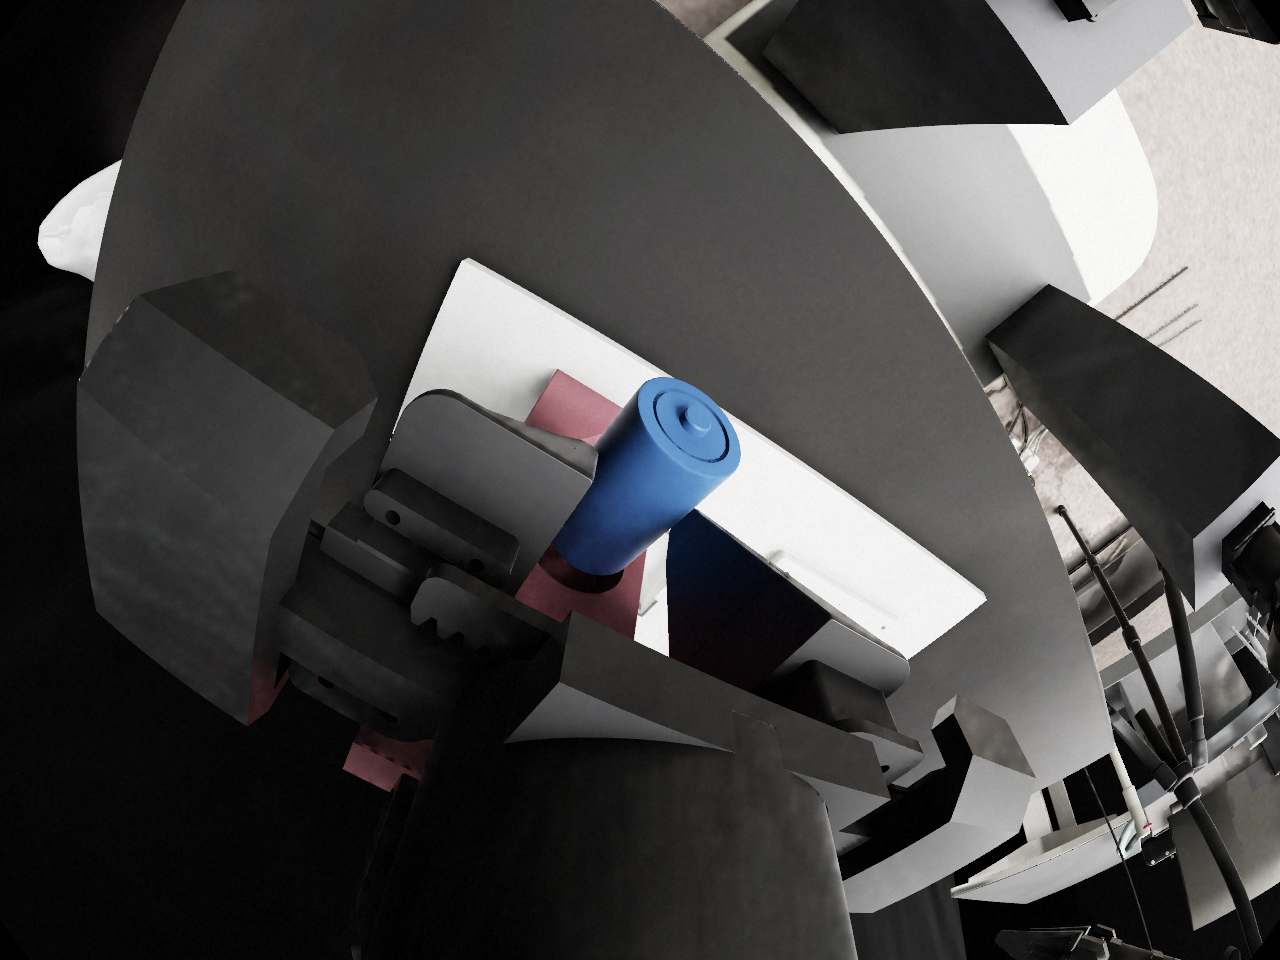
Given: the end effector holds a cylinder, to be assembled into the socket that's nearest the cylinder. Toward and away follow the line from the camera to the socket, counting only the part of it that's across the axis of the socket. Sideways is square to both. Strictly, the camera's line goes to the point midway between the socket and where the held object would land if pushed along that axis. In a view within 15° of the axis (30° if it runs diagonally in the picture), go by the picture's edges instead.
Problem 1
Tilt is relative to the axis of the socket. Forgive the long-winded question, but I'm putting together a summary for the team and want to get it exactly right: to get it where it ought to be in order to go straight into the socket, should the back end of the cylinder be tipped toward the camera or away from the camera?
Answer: Away
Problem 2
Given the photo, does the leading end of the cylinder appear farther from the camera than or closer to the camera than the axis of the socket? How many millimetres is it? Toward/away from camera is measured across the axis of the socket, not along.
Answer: 5.9 mm farther
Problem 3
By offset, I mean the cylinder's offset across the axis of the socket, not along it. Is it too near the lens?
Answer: No
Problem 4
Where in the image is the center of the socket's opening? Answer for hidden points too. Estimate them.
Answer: (576, 546)
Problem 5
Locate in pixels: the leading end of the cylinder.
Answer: (590, 530)
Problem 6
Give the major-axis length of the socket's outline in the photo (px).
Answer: 111
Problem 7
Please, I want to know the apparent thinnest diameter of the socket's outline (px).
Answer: 73
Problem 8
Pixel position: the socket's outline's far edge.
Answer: (597, 519)
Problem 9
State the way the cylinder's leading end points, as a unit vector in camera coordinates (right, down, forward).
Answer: [-0.52, 0.54, 0.66]
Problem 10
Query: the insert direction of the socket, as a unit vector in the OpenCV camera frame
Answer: [-0.54, 0.67, 0.52]
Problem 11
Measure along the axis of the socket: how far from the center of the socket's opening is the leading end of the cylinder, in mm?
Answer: 4.1 mm
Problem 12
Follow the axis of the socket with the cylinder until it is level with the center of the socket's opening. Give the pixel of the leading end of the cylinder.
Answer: (584, 537)
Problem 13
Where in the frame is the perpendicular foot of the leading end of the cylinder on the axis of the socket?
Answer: (582, 538)
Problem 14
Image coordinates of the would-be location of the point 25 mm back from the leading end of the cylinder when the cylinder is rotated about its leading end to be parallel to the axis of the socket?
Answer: (630, 480)
